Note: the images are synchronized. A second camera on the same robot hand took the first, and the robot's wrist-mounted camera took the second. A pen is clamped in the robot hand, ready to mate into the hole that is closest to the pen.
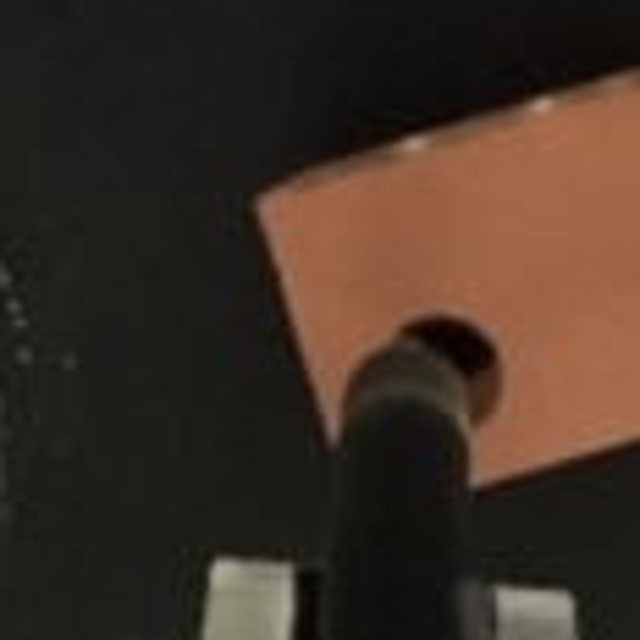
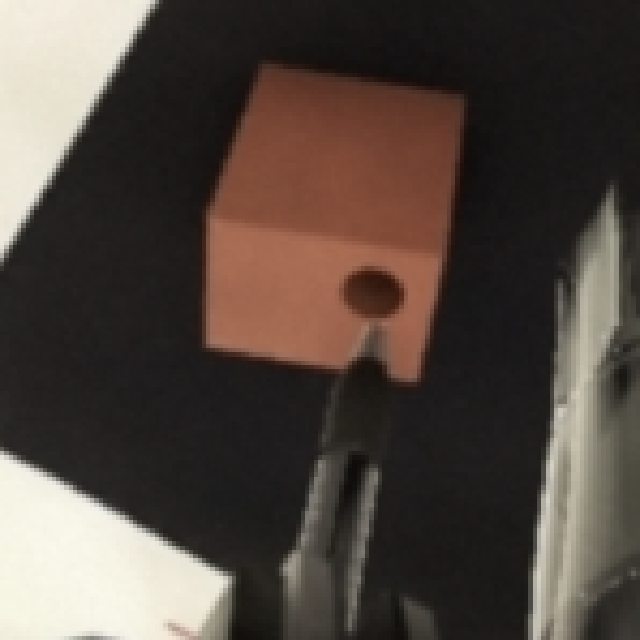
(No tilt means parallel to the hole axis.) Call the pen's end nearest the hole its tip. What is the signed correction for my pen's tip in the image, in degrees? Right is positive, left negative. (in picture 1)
2°
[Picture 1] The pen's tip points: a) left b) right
a
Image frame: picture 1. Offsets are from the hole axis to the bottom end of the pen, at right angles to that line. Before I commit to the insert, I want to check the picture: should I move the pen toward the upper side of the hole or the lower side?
Move it toward the lower side in the picture.
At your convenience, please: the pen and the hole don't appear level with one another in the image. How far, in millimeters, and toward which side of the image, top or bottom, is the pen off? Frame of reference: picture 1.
Toward the top, 3.0 mm
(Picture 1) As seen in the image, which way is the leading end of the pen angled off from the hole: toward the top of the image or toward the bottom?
top
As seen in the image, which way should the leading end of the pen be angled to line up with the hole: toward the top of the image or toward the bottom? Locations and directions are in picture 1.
bottom
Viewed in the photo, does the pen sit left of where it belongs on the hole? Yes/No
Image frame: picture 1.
Yes
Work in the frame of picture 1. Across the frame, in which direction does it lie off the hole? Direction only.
left
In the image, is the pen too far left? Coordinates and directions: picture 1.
Yes
